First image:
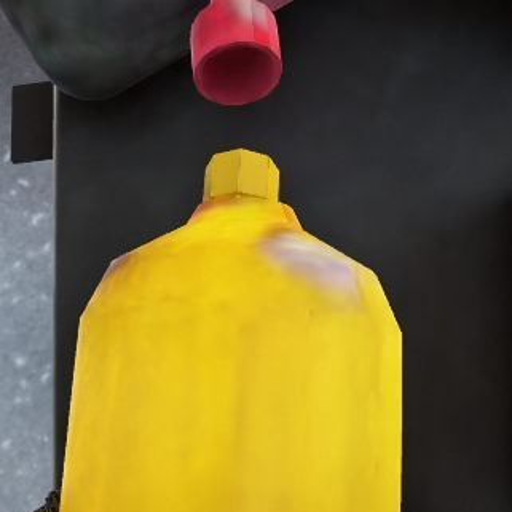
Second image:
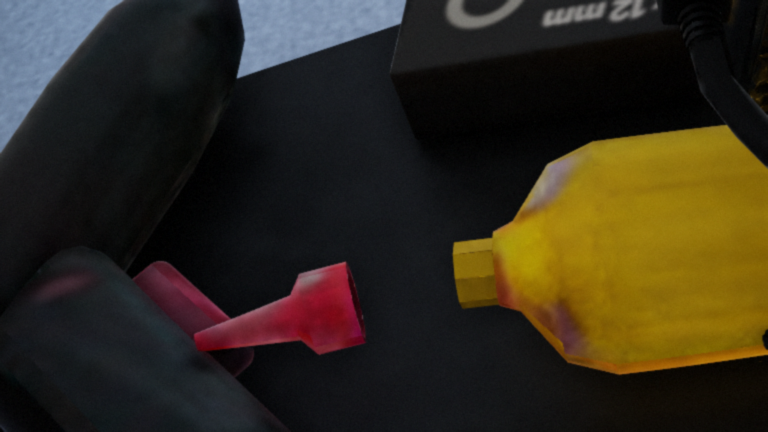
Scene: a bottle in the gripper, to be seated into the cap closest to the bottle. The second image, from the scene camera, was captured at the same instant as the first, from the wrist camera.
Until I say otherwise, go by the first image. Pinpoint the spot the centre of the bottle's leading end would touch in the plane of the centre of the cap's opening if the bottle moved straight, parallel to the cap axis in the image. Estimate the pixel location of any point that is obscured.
[234, 69]

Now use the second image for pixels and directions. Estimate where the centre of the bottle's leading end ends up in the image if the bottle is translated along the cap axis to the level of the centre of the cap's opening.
[353, 299]

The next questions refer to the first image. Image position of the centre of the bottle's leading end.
[242, 170]

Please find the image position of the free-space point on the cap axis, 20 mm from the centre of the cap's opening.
[243, 155]

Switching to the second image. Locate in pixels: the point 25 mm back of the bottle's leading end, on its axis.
[566, 262]

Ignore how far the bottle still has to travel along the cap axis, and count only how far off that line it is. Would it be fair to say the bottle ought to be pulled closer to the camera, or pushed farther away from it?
pushed

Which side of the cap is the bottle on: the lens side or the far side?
the lens side

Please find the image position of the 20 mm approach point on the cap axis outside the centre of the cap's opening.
[439, 283]

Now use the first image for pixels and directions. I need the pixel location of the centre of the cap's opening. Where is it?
[237, 75]

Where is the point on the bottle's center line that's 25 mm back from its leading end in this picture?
[234, 285]

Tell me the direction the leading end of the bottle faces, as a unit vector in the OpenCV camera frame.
[0.07, -0.98, 0.19]

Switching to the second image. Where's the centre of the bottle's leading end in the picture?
[458, 275]

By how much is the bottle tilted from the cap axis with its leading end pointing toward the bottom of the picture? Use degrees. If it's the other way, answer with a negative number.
-6

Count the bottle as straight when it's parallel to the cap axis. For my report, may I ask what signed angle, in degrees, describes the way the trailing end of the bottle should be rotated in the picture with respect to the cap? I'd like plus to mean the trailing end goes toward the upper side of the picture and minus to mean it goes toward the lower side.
+6°

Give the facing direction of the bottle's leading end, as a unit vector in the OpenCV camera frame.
[-0.98, 0.12, 0.15]

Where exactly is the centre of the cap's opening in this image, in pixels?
[355, 302]

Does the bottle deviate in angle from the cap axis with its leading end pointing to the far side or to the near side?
far side

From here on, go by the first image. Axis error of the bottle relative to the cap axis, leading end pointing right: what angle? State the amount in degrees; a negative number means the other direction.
7

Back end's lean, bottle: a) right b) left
b
